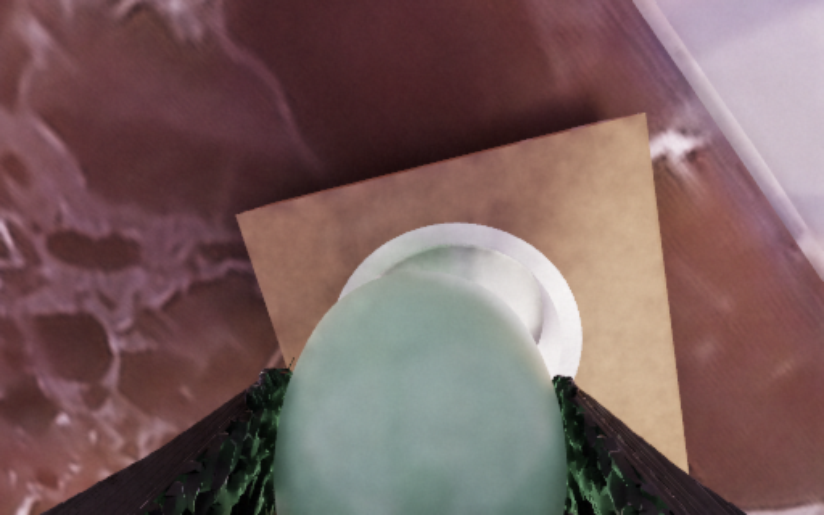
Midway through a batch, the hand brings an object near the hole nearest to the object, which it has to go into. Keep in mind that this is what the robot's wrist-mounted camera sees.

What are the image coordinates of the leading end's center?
(420, 390)
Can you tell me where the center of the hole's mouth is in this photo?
(454, 346)
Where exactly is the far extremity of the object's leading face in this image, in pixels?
(427, 501)
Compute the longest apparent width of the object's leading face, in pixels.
245 px
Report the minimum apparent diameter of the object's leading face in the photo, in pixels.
229 px
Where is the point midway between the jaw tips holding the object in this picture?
(420, 395)
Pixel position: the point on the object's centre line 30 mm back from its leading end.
(418, 466)
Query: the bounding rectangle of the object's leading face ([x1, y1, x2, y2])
[300, 270, 544, 501]
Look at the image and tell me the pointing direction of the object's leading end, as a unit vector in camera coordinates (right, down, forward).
[0.03, -0.15, 0.99]
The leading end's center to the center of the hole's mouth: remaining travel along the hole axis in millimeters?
27.9 mm
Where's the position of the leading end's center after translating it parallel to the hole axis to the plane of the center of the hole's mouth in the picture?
(422, 343)
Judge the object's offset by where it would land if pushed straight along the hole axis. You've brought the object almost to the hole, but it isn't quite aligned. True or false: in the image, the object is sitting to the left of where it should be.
True
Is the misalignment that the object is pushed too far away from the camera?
No
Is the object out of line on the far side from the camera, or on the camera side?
On the camera side, 1.6 mm.
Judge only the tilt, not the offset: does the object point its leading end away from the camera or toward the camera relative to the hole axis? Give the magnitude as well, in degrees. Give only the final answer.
Away, 5°
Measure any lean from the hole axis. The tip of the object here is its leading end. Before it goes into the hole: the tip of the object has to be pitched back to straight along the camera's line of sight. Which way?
Toward the lens
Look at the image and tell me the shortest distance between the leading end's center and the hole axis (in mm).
10.0 mm
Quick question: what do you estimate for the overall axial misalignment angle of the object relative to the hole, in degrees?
5°
